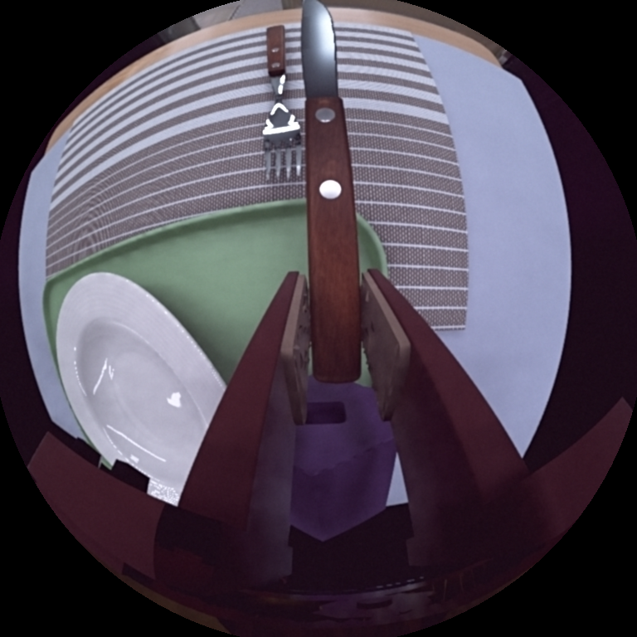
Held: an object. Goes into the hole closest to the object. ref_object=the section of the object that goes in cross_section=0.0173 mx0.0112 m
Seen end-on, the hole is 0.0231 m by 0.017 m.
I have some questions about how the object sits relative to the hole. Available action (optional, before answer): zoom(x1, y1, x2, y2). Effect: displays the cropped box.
zoom(110, 140, 470, 500)
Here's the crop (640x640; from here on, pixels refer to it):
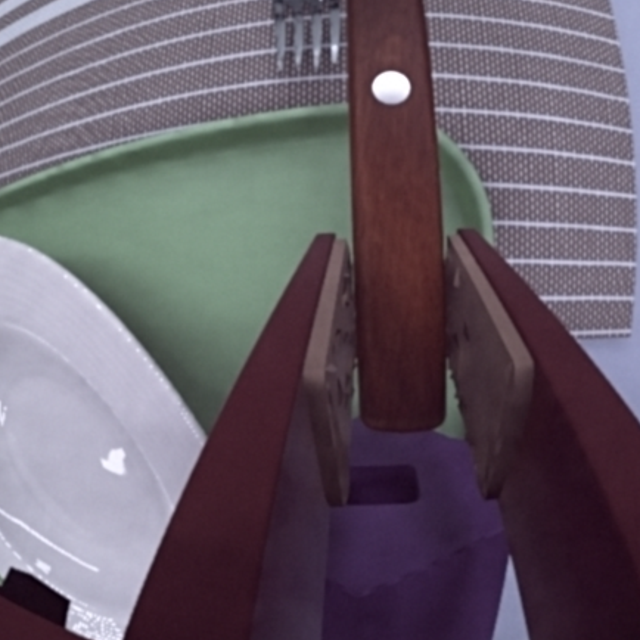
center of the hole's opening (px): (371, 484)
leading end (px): (402, 424)
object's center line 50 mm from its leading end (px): (394, 165)
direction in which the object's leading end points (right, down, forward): [0.05, 0.96, 0.26]
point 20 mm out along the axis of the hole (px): (365, 409)
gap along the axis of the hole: 19 mm
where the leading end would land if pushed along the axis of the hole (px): (405, 499)
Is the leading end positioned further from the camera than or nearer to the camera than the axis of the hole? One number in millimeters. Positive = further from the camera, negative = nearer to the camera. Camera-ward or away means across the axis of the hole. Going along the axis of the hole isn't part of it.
-7
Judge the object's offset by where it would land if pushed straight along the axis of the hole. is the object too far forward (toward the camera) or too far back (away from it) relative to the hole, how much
too far forward, 7 mm
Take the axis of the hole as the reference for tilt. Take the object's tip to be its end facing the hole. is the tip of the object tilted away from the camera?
yes
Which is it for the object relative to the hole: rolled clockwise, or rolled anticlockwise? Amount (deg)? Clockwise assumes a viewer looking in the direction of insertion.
clockwise, 1°
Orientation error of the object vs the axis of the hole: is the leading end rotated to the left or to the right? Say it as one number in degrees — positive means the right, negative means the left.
-1
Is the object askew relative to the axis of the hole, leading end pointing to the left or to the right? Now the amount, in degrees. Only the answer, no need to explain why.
left, 1°
